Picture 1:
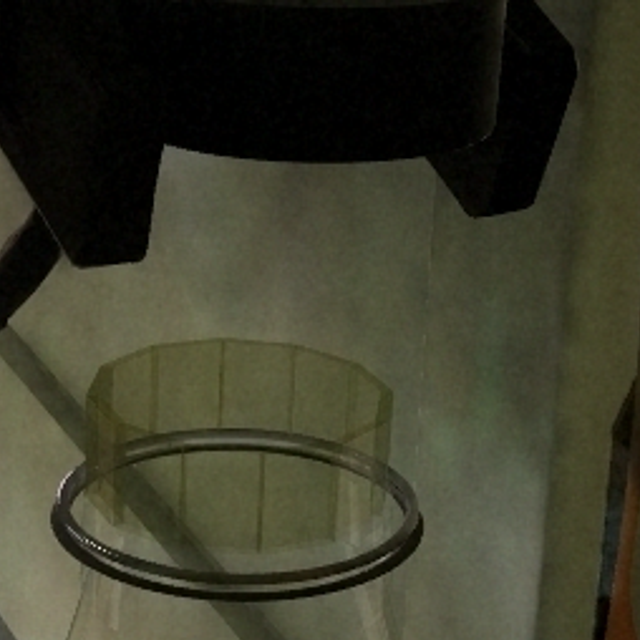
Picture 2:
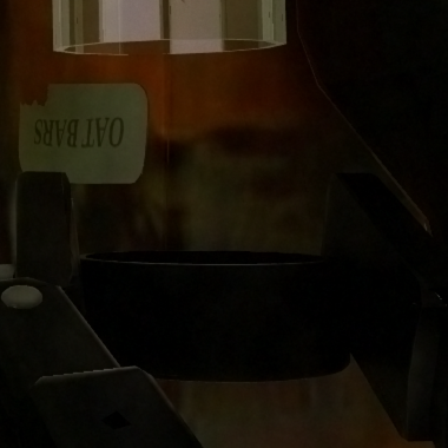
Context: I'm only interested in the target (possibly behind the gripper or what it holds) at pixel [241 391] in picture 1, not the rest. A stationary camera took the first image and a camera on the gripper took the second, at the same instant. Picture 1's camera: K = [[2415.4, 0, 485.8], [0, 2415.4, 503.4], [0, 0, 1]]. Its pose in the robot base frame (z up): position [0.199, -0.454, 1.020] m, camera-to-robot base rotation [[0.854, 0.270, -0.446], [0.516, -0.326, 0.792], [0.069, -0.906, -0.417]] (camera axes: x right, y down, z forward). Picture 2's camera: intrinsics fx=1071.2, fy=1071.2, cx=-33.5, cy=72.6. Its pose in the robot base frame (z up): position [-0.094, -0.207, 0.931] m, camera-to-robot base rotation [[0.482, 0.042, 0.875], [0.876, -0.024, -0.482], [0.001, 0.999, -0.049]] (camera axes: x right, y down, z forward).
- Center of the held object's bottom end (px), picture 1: (310, 123)
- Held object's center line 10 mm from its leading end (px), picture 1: (312, 26)
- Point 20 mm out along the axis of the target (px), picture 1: (247, 215)
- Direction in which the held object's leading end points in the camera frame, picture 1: [-0.05, 0.93, 0.36]
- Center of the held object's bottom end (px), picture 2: (203, 254)
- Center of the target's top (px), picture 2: (166, 48)
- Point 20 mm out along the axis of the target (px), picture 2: (168, 186)
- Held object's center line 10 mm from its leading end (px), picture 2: (206, 323)
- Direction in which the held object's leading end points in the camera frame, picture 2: [-0.02, -0.99, 0.11]
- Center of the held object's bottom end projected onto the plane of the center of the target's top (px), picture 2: (201, 50)
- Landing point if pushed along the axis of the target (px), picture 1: (299, 393)
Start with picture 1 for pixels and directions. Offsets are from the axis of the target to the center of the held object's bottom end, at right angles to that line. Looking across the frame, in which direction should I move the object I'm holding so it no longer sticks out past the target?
To the left.
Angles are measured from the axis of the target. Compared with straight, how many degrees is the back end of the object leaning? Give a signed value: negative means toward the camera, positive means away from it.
+3°
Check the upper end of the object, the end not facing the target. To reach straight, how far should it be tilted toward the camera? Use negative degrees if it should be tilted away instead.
3°
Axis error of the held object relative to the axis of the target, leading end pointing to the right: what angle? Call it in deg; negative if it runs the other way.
1
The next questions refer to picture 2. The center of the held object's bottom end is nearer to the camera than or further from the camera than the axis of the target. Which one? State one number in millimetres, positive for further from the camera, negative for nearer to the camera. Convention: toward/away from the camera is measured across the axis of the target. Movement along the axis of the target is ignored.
3.8
